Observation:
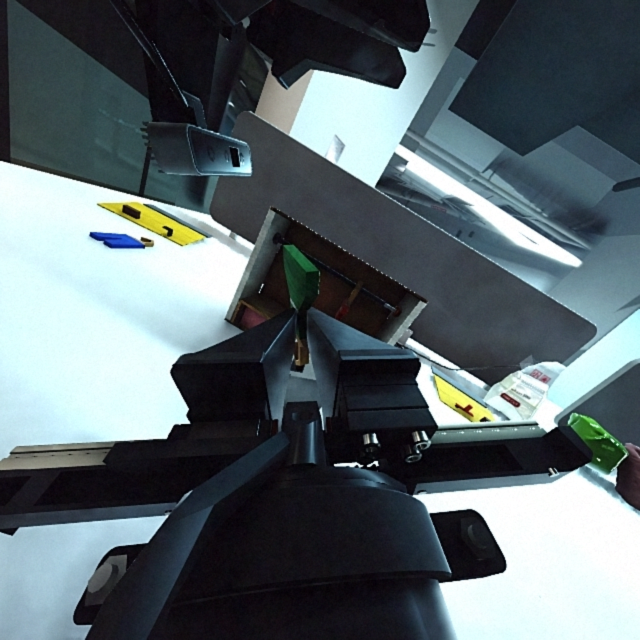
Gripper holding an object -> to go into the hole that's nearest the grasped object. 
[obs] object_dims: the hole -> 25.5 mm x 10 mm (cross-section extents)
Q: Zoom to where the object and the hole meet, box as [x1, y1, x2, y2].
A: [220, 270, 380, 430]
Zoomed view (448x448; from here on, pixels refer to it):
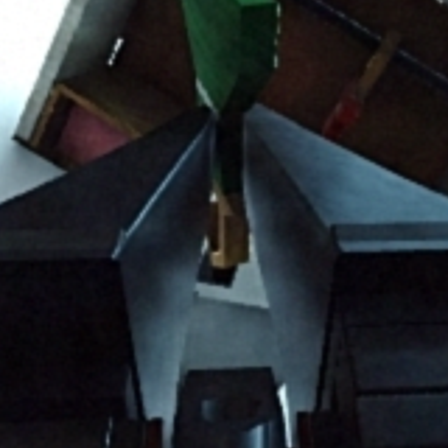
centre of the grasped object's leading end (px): [224, 263]
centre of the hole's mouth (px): [224, 249]
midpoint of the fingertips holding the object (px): [229, 121]
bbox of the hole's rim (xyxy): [195, 218, 250, 283]
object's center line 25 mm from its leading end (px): [223, 195]
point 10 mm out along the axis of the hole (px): [224, 224]
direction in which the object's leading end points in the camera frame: [-0.05, 0.81, 0.58]
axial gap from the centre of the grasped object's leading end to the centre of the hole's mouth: 6 mm
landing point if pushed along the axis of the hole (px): [224, 277]
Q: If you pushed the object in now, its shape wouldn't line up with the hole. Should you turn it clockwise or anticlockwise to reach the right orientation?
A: Turn it clockwise.
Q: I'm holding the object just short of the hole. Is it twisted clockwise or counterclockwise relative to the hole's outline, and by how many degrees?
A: Counterclockwise, 33 degrees.
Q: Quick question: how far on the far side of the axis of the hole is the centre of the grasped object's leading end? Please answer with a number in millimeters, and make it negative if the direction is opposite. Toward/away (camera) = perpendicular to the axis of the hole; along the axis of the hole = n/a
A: -11
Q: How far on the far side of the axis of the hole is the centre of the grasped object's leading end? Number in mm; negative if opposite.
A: -11
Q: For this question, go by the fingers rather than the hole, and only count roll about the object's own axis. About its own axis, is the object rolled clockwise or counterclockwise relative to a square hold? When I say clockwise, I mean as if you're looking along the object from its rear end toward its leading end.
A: counterclockwise
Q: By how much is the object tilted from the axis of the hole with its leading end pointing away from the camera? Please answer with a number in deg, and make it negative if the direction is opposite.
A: 1
